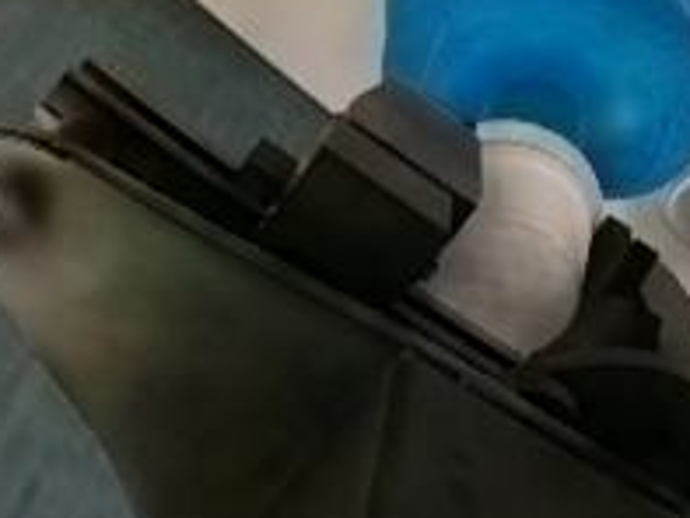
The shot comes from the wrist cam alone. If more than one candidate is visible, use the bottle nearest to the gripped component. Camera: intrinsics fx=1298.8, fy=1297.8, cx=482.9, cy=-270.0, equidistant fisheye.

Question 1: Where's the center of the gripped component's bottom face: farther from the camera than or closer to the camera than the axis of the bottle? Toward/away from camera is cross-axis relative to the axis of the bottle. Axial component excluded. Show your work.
Leading end at (505, 206), bottle at (526, 163)
Gap along the axis ≈ 17.2 mm
Pushed straight on, it lands at (517, 142)
Its miss has a component of 18.4 px closer to the camera
Scale that way ≈ 6.0 px/mm
Offset = 18.4 / 6.0 = 3.1 mm
So: closer
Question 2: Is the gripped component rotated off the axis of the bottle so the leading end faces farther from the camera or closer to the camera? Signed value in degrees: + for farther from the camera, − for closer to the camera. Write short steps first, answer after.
Leading end at (505, 206)
20 mm back along its center line: (498, 275)
If it were straight, that would be at (487, 295)
The difference has a component of 20.1 px closer to the camera
At about 6.79 px/mm, that's 20.1 / 6.79 = 3.0 mm
Its rear end leans asin(3.0 / 20) = 9° that way, so its leading end points farther from the camera
So: 9
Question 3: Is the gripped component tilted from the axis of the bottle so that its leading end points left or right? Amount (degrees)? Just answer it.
2 degrees left
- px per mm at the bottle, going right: 7.0
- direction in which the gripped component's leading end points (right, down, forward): [0.06, -0.05, 1.00]
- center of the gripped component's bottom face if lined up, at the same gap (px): (514, 227)
